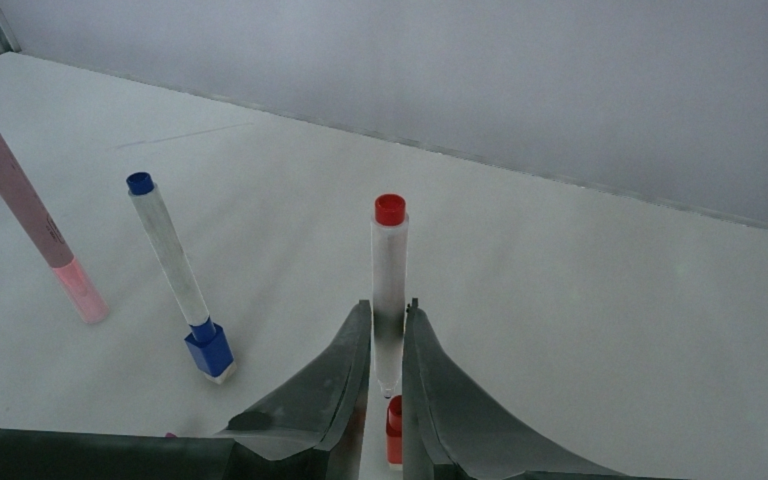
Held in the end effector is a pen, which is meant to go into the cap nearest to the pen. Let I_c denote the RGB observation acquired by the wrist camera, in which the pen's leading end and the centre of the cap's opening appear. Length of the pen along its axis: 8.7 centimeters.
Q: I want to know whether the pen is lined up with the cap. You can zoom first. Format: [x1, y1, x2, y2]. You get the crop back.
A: [320, 330, 420, 430]
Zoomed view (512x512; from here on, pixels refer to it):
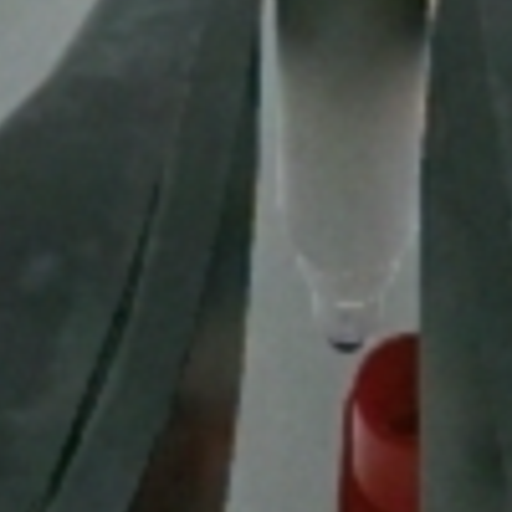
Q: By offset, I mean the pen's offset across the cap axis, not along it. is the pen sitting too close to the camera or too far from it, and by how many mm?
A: too far from the camera, 2.1 mm
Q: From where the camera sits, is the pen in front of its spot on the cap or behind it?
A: behind
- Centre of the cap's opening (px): (417, 387)
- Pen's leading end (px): (347, 340)
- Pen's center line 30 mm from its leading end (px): (350, 80)
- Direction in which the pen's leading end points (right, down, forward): [0.00, 0.75, 0.66]
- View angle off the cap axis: 29 degrees
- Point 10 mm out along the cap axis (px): (418, 310)
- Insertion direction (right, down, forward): [0.02, 0.75, 0.66]
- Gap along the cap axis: 0.25 cm
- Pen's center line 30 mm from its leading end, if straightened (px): (343, 83)
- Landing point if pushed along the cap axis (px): (348, 359)
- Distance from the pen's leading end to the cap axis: 0.53 cm
